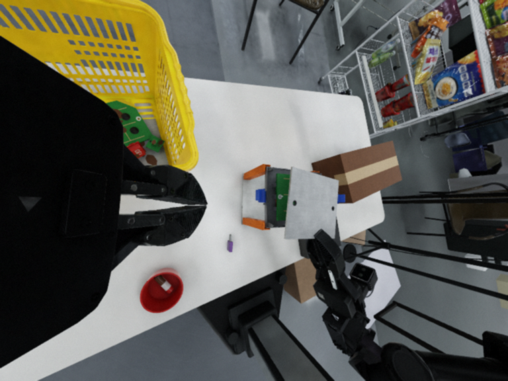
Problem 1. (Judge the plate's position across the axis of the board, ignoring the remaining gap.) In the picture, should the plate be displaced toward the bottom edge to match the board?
No
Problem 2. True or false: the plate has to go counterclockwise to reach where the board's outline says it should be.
True.
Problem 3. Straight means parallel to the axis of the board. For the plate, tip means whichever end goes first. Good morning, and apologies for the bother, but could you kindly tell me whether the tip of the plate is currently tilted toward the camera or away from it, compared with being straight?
Toward
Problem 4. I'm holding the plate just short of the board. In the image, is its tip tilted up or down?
Up
